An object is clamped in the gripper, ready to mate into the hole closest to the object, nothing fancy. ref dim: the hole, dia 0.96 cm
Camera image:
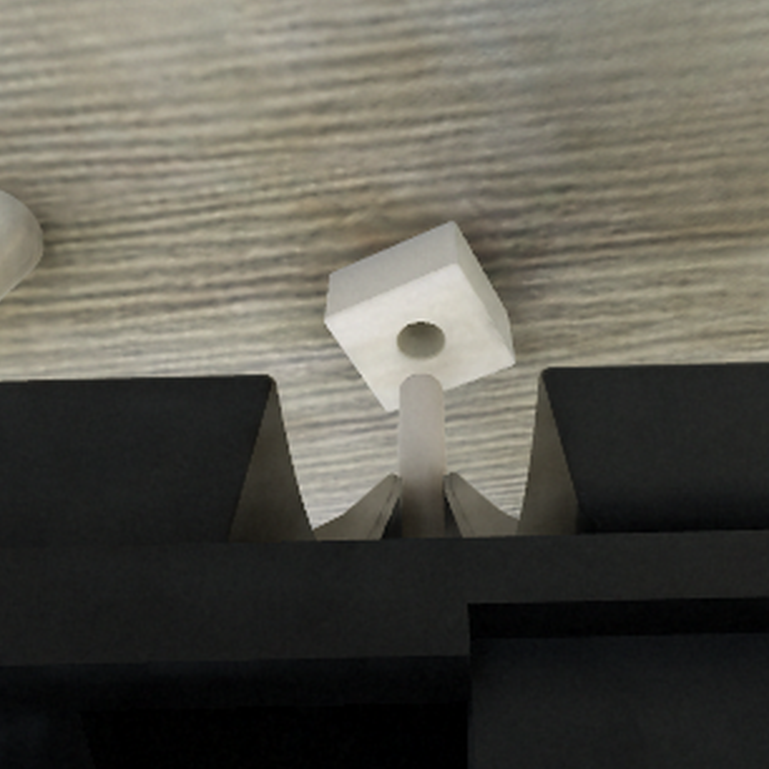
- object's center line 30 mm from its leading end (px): (422, 526)
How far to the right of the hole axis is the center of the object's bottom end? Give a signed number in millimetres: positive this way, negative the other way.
0
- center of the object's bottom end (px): (421, 388)
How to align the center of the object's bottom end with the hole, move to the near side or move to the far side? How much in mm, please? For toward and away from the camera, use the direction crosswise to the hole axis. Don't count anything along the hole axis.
near side, 8 mm
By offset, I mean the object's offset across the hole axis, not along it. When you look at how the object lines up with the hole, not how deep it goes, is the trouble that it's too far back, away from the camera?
Yes
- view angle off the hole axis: 43 degrees
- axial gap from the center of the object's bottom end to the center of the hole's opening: 5 mm
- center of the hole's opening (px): (421, 342)
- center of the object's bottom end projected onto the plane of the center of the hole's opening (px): (420, 370)
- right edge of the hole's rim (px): (445, 341)
